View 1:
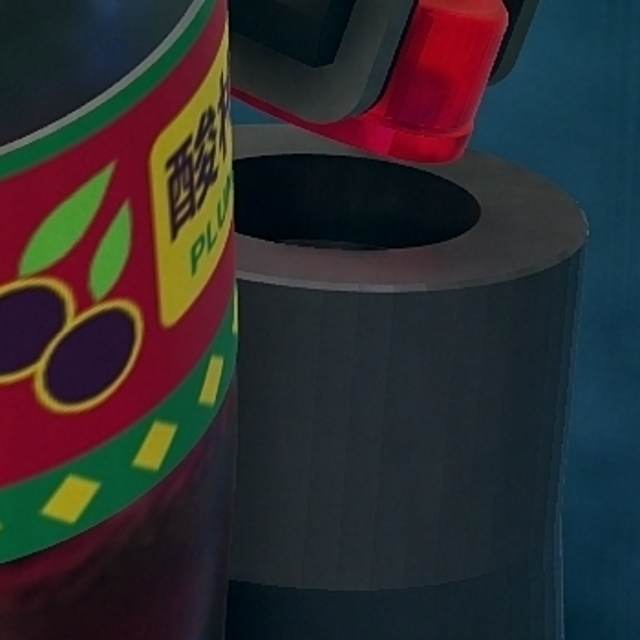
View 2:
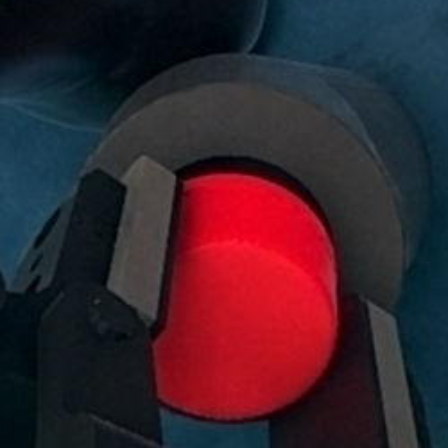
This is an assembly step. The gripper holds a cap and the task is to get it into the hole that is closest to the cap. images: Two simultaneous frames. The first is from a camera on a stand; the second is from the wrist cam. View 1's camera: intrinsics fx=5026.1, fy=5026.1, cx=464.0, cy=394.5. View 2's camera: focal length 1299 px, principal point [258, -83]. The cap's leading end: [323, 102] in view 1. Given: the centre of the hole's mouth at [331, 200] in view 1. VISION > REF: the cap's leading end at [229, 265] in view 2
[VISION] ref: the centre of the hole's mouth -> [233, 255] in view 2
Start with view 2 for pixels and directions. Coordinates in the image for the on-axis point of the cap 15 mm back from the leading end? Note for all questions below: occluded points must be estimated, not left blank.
[226, 327]

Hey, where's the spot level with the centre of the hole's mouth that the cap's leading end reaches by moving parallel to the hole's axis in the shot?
[231, 244]

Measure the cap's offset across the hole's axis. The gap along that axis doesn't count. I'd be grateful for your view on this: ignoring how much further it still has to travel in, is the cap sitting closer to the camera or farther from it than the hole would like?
closer

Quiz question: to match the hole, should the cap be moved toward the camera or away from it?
Away from it

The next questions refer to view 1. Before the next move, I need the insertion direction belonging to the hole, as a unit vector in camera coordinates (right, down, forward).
[-0.08, 0.94, 0.34]

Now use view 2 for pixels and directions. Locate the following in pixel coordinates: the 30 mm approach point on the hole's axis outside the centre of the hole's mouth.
[230, 321]

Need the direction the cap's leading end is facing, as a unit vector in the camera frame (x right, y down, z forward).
[0.02, -0.31, 0.95]

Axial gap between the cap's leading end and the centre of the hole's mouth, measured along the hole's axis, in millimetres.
10.9 mm

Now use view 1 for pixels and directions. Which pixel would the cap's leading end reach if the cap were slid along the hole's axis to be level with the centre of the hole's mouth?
[316, 201]

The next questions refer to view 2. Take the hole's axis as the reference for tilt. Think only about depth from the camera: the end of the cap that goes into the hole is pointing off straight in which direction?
Toward the camera

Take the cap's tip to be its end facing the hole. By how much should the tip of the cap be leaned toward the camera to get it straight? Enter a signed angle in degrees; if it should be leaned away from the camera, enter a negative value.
-16°

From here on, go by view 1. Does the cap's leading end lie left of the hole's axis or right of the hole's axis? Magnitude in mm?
left, 1.6 mm

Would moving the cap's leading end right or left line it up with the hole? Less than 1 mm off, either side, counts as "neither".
right
